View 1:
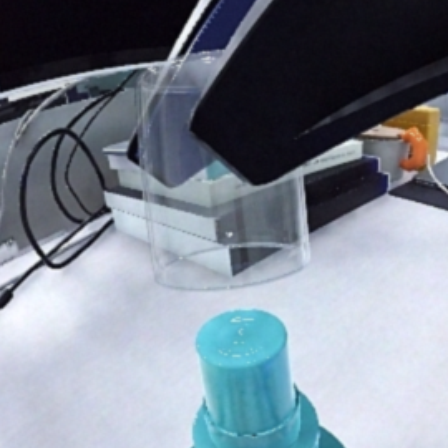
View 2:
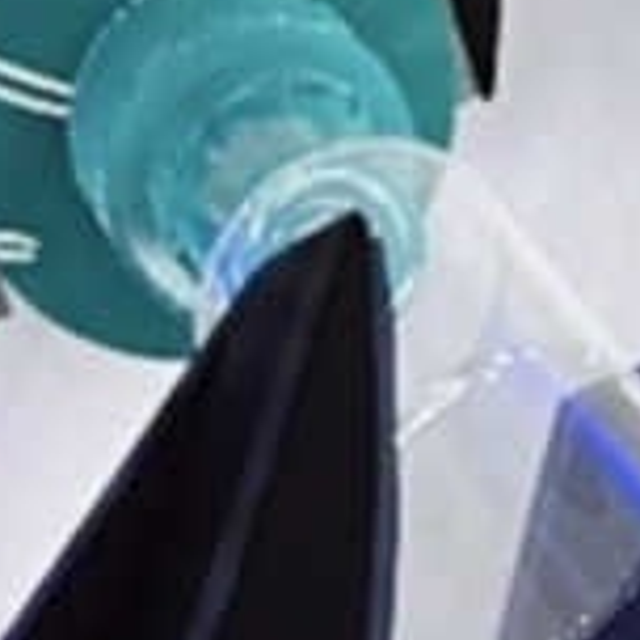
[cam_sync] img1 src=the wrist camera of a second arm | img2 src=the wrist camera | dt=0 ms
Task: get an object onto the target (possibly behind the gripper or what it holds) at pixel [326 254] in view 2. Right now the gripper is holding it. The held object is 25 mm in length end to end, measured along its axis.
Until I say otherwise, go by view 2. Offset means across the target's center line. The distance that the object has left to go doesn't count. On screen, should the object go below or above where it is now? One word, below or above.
below
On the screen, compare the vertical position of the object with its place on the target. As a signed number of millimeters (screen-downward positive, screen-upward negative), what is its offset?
-1.4 mm
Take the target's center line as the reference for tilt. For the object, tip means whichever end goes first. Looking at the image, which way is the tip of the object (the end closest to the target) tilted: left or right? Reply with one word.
left
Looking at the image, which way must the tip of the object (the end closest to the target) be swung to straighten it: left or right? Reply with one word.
right
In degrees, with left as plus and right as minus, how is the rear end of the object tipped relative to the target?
-7°
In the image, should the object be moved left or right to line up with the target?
Right
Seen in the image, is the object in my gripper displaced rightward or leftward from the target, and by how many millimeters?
Leftward, 0.9 mm
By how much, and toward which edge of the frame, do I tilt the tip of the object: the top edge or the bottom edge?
10° toward the bottom edge
